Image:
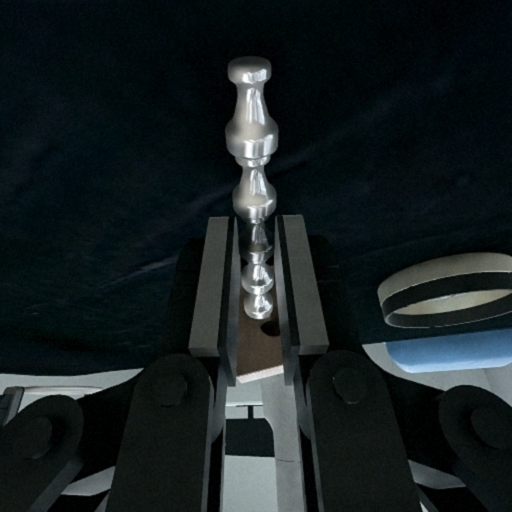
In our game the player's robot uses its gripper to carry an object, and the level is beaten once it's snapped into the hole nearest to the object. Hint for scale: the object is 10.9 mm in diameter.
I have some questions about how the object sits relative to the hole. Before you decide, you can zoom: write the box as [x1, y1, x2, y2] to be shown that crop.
[170, 260, 300, 390]
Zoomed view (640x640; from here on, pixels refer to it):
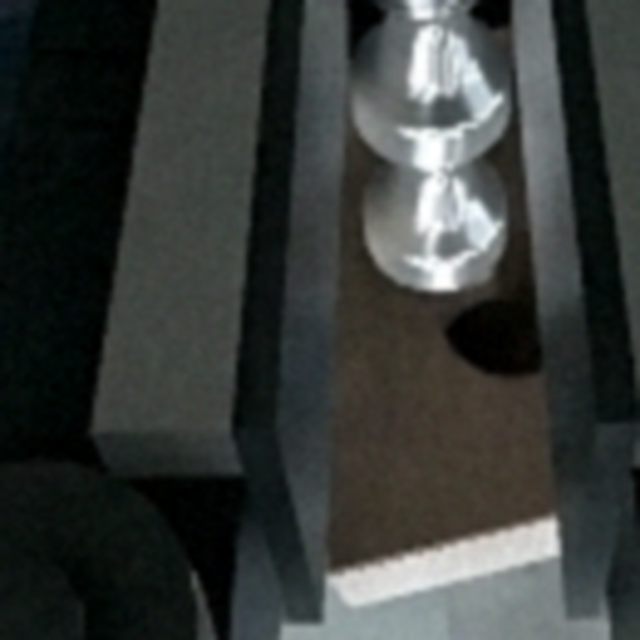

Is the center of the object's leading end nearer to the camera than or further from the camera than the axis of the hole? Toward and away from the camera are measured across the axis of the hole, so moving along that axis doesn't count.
nearer

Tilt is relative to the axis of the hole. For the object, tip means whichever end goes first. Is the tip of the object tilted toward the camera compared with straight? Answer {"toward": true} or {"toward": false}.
{"toward": true}

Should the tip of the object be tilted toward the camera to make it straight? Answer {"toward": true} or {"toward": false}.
{"toward": false}

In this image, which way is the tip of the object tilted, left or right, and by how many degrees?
Right, 2 degrees

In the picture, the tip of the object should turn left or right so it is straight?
left

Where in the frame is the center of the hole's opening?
[509, 301]

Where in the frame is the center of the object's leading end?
[436, 231]

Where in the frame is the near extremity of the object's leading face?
[429, 293]

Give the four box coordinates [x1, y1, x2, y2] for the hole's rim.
[435, 229, 584, 376]

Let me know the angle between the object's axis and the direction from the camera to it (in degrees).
32°

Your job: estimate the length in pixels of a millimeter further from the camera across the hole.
10.8

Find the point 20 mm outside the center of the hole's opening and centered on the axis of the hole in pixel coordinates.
[520, 233]

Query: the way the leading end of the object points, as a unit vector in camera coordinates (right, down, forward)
[0.03, 0.67, 0.75]

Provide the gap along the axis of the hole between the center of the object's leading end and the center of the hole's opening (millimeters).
21.4 mm

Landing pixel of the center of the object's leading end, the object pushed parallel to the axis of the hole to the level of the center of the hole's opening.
[437, 303]
